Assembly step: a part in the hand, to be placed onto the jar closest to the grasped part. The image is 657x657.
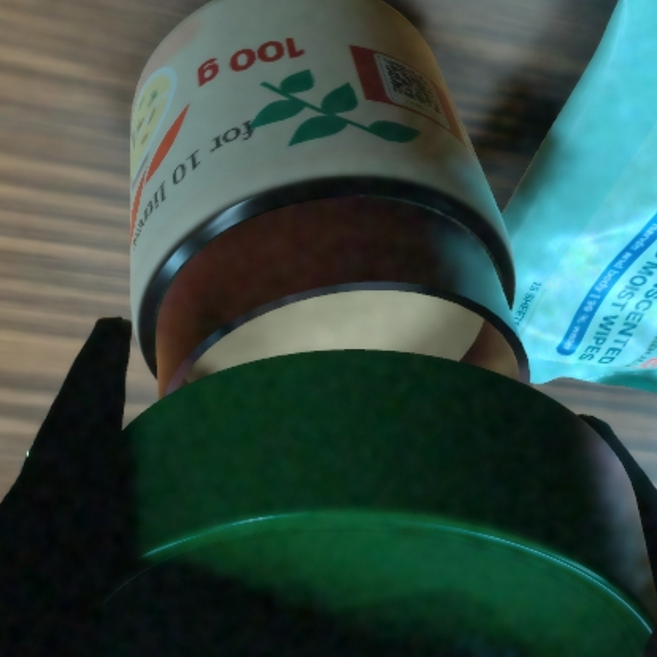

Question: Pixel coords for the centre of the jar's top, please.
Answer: [346, 414]
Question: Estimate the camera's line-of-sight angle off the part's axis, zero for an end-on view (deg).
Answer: 54
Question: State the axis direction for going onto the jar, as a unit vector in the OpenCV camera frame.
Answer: [-0.11, -0.70, 0.71]
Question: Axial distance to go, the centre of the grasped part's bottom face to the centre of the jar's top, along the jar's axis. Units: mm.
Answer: 33.1 mm
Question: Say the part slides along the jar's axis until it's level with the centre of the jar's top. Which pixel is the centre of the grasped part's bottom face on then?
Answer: [320, 343]
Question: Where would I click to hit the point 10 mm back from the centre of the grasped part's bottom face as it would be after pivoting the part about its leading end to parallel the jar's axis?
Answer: [371, 616]
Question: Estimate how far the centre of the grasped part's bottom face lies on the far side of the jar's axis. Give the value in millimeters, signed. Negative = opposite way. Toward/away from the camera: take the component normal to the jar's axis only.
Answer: -17.7
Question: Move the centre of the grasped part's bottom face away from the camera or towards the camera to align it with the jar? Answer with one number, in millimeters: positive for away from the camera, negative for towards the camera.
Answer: 17.7
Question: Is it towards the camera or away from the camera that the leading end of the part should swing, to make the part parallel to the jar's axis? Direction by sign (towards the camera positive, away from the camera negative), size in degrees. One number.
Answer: 6
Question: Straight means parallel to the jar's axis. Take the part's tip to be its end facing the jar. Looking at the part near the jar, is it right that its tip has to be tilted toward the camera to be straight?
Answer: Yes
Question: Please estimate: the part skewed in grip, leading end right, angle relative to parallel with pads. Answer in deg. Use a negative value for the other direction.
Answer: 3
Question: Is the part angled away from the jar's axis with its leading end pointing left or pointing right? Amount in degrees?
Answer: 9 deg right
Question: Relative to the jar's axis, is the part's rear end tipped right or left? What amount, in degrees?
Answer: 9 deg left
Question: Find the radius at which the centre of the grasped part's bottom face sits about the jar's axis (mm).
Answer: 17.8
